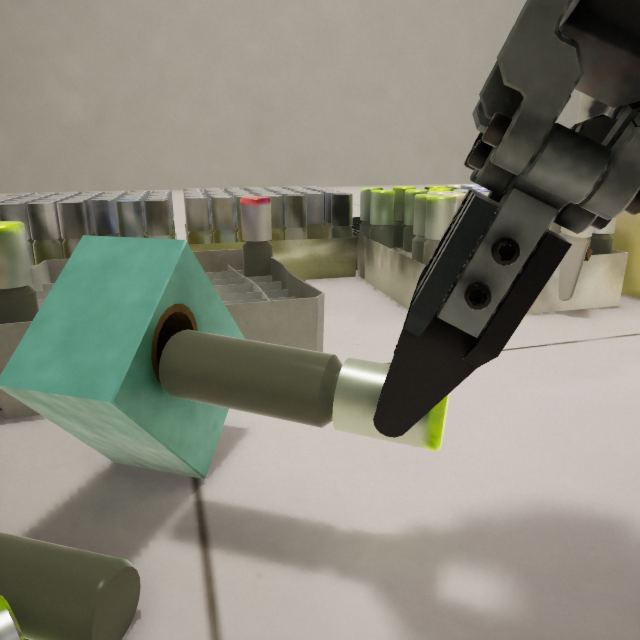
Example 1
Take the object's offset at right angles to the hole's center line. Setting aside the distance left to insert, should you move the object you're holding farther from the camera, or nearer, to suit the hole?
Farther

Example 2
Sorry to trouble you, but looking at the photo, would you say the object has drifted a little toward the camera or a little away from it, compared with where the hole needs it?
toward

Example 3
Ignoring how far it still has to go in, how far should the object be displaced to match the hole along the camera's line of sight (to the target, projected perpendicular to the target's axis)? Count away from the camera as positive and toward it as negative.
+2.6 mm

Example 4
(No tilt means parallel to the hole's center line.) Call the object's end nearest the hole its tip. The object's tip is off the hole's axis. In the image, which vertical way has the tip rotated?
Up

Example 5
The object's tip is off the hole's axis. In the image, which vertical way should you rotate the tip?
Down

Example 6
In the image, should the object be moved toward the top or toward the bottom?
Top

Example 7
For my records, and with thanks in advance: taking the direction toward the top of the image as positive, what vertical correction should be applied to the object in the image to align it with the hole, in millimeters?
+4.7 mm
